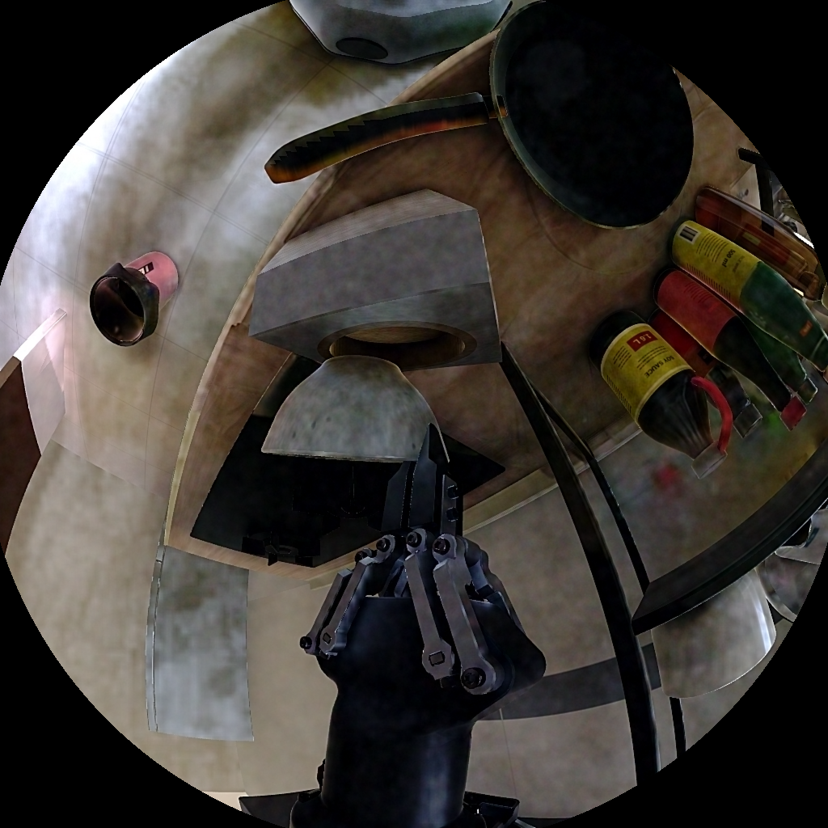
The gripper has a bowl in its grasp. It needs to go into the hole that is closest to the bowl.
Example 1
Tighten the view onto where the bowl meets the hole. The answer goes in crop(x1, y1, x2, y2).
crop(200, 250, 540, 590)
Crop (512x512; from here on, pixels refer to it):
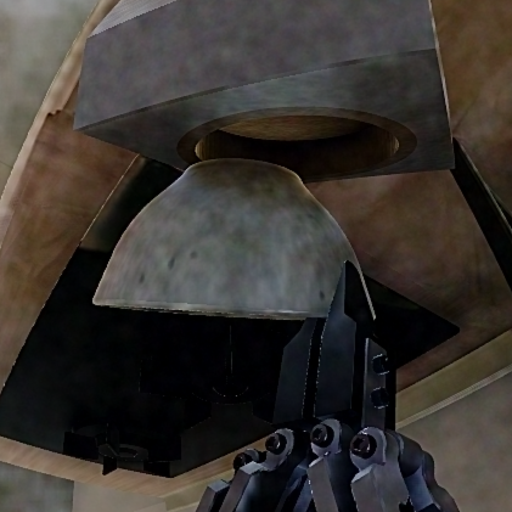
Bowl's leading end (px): (242, 179)
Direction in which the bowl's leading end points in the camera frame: [0.03, -0.98, 0.17]
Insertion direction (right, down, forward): [-0.04, -1.00, 0.08]
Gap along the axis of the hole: 1.2 cm
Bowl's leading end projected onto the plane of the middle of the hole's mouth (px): (242, 151)
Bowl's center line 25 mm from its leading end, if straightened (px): (243, 238)
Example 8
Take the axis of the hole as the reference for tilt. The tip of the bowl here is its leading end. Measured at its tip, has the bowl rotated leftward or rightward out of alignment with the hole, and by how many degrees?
Rightward, 5°
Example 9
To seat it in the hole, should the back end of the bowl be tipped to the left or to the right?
right
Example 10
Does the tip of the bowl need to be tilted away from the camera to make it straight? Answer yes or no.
no
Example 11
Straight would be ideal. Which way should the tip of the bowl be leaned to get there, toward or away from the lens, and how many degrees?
Toward the lens, 5°
